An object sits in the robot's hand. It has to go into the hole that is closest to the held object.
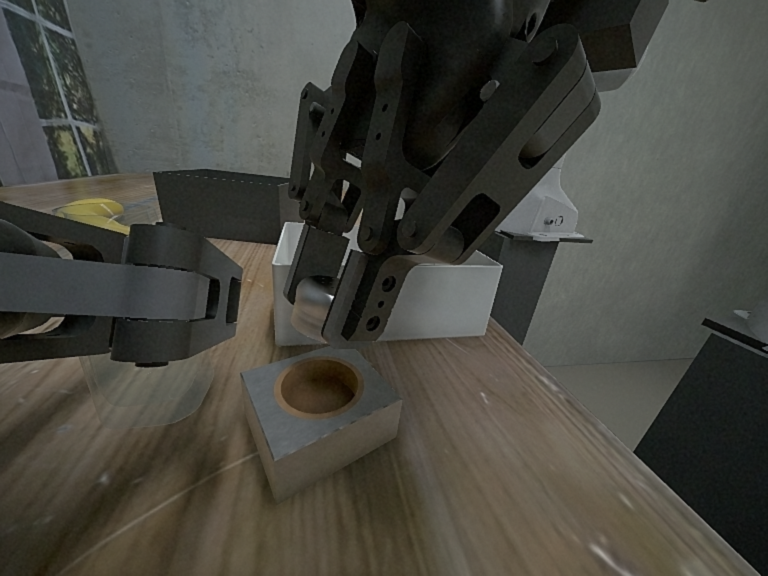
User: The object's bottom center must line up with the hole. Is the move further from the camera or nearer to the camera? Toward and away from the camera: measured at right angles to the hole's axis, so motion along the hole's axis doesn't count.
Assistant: Nearer

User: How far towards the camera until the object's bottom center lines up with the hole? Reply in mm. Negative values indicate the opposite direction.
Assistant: +7.6

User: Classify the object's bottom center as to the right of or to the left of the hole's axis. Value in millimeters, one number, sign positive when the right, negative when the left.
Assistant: +2.8

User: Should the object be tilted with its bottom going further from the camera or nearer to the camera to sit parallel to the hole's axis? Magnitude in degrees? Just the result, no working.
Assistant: Further, 8°

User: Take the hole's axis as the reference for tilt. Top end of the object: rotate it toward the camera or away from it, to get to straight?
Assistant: Toward

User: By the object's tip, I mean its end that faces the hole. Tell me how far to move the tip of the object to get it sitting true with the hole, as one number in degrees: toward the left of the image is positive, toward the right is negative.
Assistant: -13°

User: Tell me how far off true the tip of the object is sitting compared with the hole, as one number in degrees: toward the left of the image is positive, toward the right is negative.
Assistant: 13°

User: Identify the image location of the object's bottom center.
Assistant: (328, 326)

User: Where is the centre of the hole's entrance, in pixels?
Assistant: (320, 383)

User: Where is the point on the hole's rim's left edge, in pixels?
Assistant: (281, 385)

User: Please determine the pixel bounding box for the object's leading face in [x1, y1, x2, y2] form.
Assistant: [290, 310, 363, 344]

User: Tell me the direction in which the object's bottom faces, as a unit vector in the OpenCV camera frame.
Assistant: [-0.29, 0.93, 0.23]

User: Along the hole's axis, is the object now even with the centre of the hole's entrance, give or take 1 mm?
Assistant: No

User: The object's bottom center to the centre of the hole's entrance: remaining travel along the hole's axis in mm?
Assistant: 26.8 mm

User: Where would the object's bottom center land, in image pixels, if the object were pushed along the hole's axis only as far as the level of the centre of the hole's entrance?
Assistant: (326, 372)
